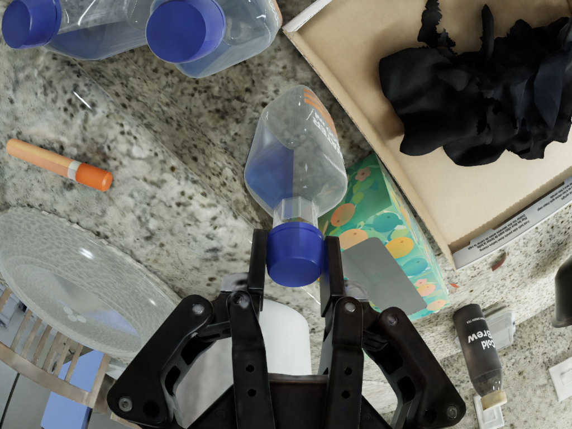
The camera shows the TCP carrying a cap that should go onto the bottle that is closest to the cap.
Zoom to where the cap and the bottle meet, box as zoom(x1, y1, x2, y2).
zoom(240, 200, 350, 310)
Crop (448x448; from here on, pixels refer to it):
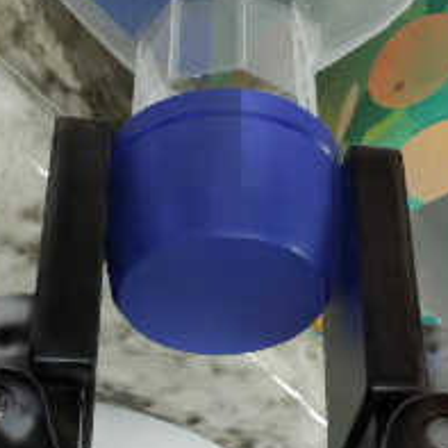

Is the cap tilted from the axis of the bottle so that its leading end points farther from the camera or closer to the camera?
Closer

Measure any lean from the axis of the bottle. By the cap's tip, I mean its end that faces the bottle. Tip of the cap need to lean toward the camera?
No

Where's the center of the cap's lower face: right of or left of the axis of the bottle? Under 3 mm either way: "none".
none

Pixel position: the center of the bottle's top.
(225, 132)

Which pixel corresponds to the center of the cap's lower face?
(221, 167)

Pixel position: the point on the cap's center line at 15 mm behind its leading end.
(222, 257)

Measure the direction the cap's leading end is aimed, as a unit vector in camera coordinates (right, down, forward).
[0.01, -0.68, 0.73]

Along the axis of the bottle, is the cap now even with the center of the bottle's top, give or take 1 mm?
No

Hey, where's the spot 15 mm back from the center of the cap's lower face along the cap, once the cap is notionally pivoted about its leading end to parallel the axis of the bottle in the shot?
(220, 252)

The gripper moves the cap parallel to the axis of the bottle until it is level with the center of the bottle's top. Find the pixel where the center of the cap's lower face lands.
(221, 132)

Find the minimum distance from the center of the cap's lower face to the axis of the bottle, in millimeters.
0.5
